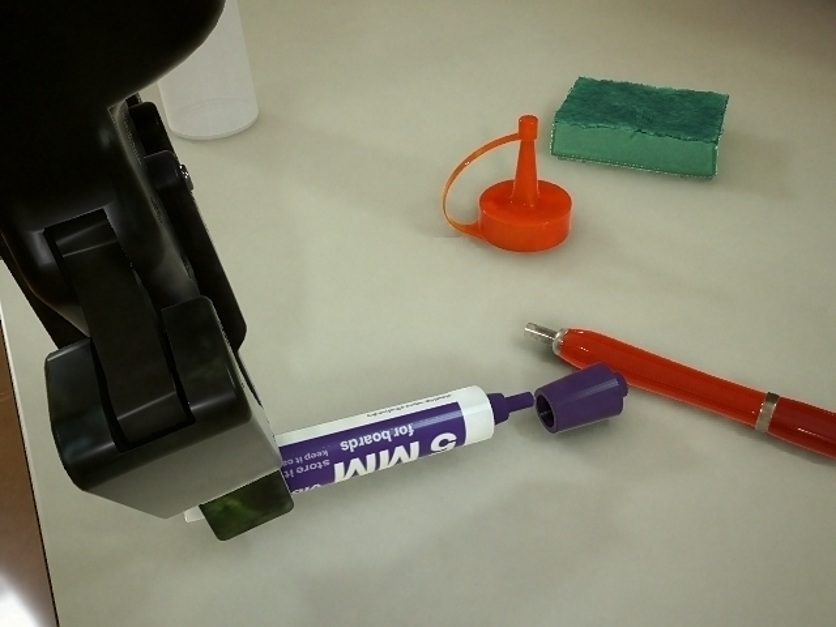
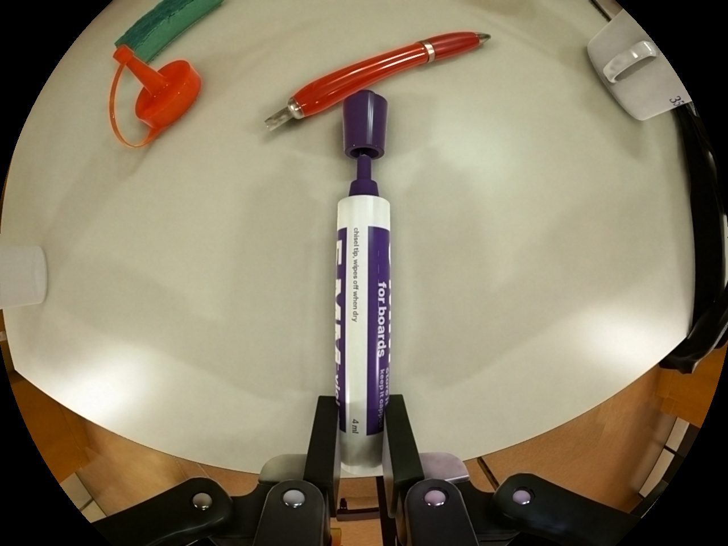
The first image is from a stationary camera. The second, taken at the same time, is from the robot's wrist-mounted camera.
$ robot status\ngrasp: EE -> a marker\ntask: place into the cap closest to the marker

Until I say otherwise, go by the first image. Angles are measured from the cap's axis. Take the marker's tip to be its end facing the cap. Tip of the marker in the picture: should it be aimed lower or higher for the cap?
higher
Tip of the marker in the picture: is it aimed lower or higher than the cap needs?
lower
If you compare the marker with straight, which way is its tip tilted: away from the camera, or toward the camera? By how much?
Away from the camera, 5 degrees
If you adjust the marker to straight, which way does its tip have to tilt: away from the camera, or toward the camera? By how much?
Toward the camera, 5 degrees
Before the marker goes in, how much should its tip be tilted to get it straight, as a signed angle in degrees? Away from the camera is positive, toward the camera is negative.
-5°
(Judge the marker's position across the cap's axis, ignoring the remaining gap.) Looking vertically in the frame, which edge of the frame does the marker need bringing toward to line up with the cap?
The bottom edge
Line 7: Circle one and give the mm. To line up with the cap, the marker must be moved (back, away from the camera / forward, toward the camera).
Back, away from the camera, 6 mm
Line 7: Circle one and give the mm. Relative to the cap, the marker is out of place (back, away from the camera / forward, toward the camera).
Forward, toward the camera, 6 mm
